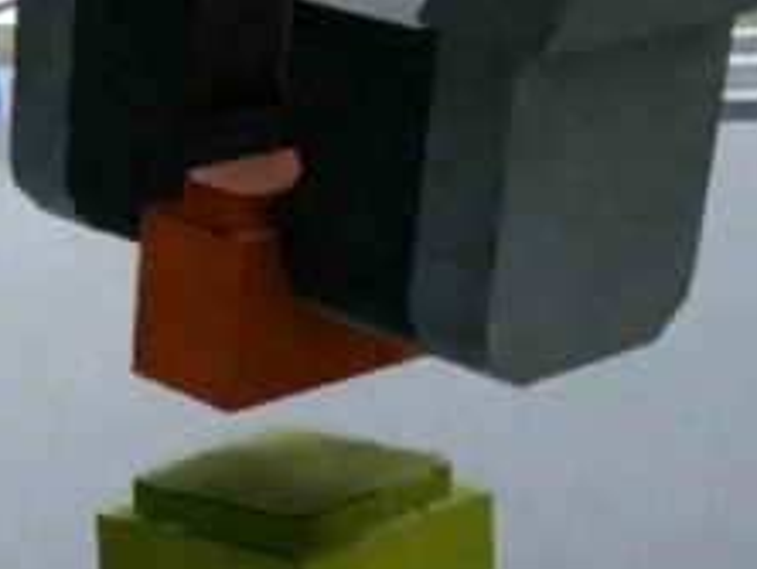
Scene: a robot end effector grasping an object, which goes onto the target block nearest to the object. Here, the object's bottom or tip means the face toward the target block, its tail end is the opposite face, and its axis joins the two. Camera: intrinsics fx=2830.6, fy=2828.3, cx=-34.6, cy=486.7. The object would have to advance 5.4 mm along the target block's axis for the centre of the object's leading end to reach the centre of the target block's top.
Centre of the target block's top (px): (290, 468)
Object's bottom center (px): (377, 337)
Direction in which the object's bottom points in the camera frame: [-0.04, 0.92, 0.39]
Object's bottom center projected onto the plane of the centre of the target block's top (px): (380, 427)
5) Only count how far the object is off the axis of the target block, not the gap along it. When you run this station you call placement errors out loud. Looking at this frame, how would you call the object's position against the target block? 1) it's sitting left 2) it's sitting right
2
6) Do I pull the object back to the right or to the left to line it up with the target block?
left
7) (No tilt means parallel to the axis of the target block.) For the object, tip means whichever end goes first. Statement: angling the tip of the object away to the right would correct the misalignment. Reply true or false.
true
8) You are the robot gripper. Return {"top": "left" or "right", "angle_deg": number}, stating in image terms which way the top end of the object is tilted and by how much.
{"top": "right", "angle_deg": 7}
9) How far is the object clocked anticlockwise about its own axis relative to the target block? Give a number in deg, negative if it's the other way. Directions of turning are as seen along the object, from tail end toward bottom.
-1
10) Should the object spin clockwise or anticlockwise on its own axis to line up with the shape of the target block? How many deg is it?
Anticlockwise, 1°
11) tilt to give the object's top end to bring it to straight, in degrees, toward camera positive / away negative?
-6°
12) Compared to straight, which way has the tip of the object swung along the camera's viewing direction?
Away from the camera
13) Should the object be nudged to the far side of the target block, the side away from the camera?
No
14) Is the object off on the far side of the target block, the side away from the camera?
Yes
